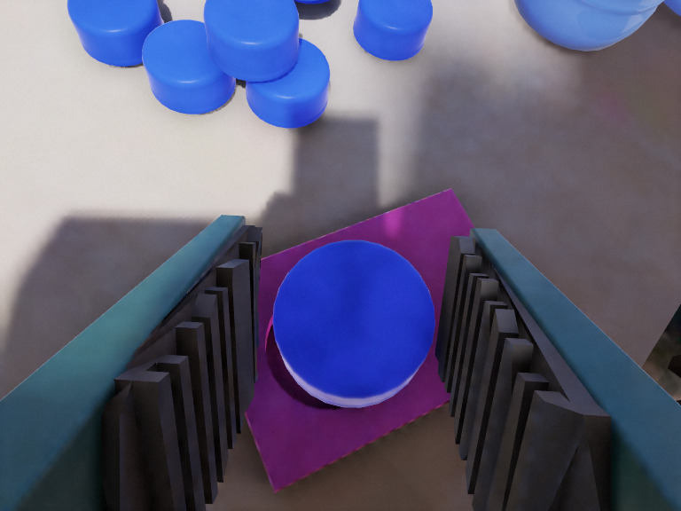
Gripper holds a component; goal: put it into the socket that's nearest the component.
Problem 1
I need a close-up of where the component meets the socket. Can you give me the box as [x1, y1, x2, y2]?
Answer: [220, 221, 510, 511]
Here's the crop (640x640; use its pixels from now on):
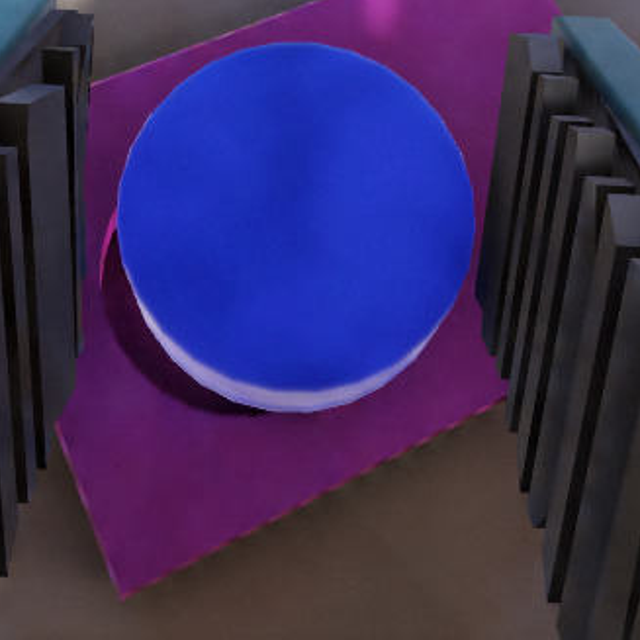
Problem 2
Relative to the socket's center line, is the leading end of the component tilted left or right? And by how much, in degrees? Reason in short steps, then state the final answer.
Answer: Leading end at (291,241)
10 mm back along its center line: (295,212)
If it were straight, that would be at (310,214)
The difference has a component of 15.6 px left
At about 12.27 px/mm, that's 15.6 / 12.27 = 1.3 mm
Its upper end leans asin(1.3 / 10) = 7° that way, so its leading end points right
Final answer: Right, 7°
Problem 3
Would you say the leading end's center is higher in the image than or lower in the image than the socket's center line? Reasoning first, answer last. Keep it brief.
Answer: Leading end at (291,241), socket at (242,268)
Gap along the axis ≈ 26.9 mm
Pushed straight in, it lands at (255,292)
Its miss has a component of 23.7 px toward the bottom of the picture
Scale that way ≈ 8.74 px/mm
Offset = 23.7 / 8.74 = 2.7 mm
Final answer: Lower
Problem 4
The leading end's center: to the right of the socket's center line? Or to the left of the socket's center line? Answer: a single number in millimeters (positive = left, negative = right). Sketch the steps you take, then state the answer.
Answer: Leading end at (291,241), socket at (242,268)
Gap along the axis ≈ 26.9 mm
Pushed straight in, it lands at (255,292)
Its miss has a component of 14.1 px right
Scale that way ≈ 8.65 px/mm
Offset = 14.1 / 8.65 = 1.6 mm
Final answer: -1.6
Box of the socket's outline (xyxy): [100, 134, 378, 415]
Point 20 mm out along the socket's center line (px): (264,228)
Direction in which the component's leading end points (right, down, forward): [0.00, 0.39, 0.92]
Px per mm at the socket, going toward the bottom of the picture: 8.7
